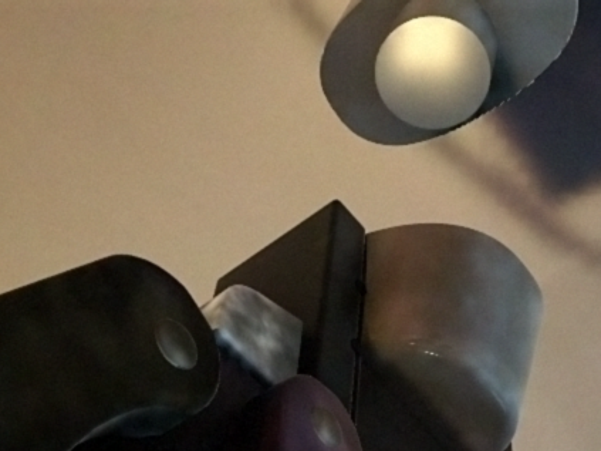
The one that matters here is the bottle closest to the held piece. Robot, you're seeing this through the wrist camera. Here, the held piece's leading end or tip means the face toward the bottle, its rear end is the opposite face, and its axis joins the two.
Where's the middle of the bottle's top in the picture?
(432, 74)
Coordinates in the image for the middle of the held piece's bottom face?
(386, 318)
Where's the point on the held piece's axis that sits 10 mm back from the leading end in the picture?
(368, 370)
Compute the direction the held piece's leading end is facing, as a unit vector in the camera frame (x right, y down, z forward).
[0.29, -0.71, 0.64]
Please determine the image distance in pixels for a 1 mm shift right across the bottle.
6.4
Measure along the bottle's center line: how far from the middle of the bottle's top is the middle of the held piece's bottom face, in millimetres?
37.1 mm
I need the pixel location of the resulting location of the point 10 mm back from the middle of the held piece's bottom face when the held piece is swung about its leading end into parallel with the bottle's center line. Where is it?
(375, 359)
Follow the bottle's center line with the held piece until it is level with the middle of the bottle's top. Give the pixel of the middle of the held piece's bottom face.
(421, 197)
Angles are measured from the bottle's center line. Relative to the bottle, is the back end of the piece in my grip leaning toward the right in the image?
No
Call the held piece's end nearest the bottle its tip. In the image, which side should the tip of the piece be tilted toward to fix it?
Left
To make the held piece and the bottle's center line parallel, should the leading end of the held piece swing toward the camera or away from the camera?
away
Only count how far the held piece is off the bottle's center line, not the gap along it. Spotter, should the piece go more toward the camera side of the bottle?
Yes
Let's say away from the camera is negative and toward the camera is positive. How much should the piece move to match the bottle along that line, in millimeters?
+20.9 mm
